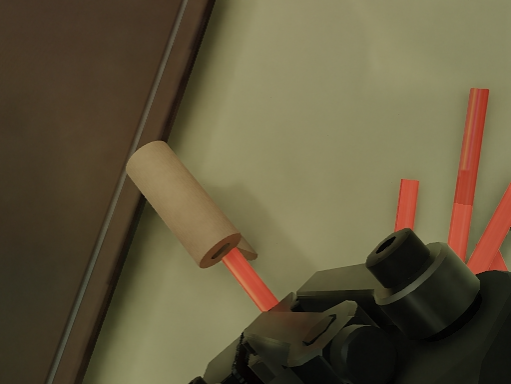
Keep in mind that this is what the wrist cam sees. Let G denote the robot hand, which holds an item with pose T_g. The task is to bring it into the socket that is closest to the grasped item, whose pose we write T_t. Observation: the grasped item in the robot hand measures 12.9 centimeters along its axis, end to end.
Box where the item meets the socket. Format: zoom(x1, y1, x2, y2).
zoom(200, 230, 300, 330)
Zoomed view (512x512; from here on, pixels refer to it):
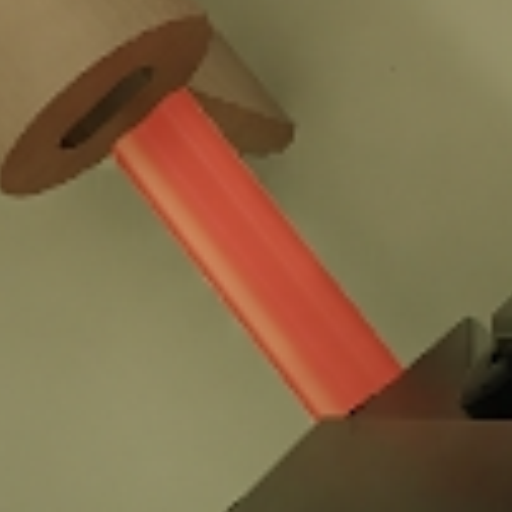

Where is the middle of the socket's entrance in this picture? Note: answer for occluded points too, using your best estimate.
(107, 107)

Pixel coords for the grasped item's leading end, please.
(148, 122)

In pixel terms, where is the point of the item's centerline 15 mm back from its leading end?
(287, 301)

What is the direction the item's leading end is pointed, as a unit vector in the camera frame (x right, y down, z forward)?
[-0.60, -0.71, 0.35]

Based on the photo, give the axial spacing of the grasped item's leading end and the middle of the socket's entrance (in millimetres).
2

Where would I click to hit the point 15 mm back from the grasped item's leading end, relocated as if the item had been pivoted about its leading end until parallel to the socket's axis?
(290, 299)

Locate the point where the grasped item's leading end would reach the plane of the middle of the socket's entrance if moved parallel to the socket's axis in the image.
(131, 99)

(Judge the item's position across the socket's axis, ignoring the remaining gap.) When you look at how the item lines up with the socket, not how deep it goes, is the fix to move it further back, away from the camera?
No

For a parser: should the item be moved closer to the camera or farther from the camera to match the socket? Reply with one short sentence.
It should be moved closer to the camera.

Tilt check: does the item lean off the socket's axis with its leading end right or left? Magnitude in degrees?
1° right

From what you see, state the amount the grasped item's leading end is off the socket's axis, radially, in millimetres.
2
